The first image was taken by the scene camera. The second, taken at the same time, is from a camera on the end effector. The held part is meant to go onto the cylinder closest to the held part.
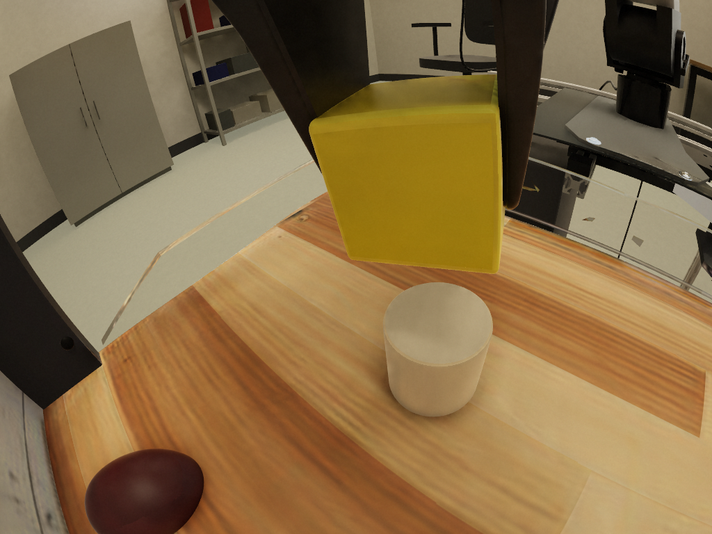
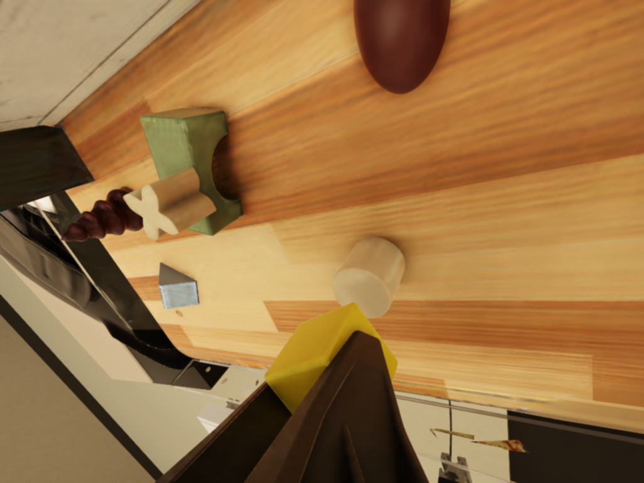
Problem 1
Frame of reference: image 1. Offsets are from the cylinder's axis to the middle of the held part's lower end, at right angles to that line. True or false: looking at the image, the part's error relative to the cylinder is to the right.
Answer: False
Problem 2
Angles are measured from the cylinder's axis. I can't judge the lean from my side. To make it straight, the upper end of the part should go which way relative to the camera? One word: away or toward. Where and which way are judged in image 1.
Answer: away
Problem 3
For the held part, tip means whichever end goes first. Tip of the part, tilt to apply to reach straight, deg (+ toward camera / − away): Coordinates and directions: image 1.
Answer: 2°
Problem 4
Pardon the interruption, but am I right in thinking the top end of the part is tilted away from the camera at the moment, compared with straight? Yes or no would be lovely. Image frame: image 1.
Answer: No
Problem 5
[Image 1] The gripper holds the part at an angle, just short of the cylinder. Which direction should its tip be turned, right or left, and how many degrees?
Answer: Left, 6 degrees
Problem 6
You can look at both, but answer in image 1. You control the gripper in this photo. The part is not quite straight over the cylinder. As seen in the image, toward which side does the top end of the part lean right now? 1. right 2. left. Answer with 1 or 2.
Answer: 2
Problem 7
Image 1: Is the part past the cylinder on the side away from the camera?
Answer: Yes
